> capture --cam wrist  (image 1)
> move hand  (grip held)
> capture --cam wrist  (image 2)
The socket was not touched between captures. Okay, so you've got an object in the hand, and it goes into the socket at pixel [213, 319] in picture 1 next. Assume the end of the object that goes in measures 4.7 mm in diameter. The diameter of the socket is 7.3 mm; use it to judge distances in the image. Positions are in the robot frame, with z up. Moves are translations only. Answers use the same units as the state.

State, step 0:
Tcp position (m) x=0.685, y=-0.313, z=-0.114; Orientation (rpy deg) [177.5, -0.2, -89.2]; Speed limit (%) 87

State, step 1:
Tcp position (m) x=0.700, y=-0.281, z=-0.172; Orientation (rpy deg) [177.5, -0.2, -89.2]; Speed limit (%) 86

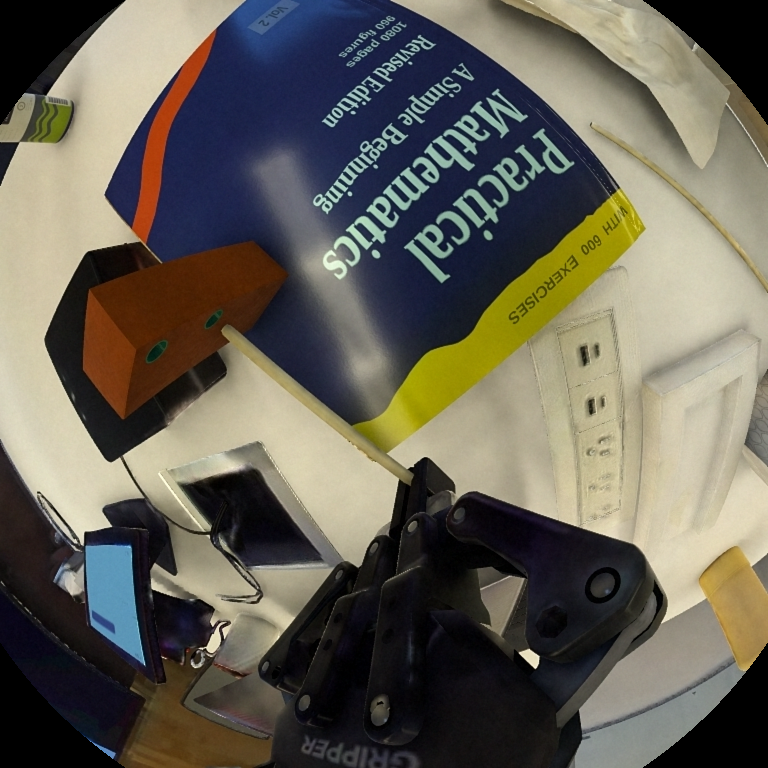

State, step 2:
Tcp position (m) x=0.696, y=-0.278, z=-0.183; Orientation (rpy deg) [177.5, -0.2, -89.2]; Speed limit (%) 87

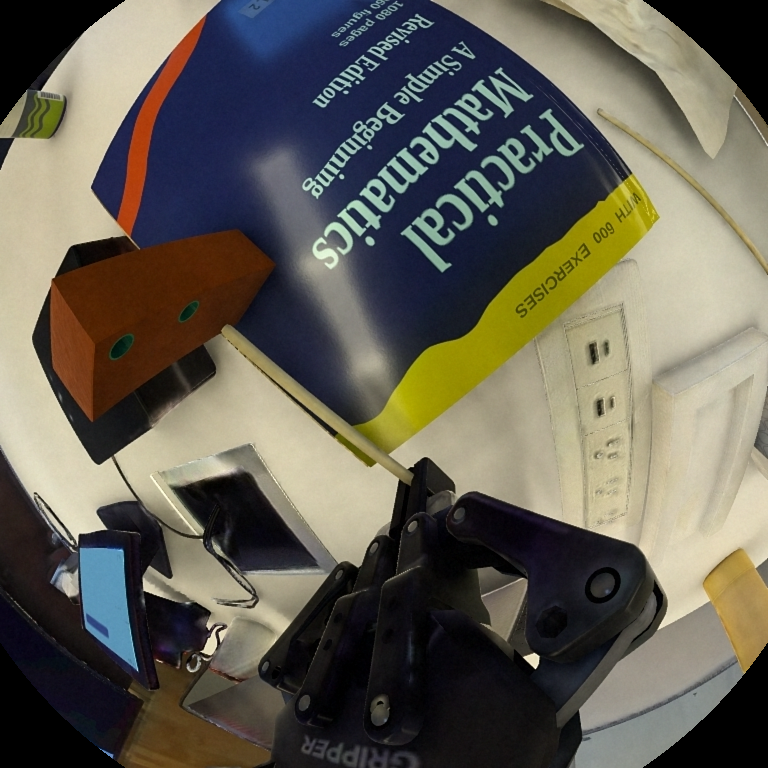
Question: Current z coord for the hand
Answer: -0.183 m
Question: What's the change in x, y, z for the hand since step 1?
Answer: x=-0.004, y=0.003, z=-0.011
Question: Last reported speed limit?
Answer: 87%
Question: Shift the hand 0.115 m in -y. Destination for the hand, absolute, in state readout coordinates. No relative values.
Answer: x=0.696, y=-0.393, z=-0.183
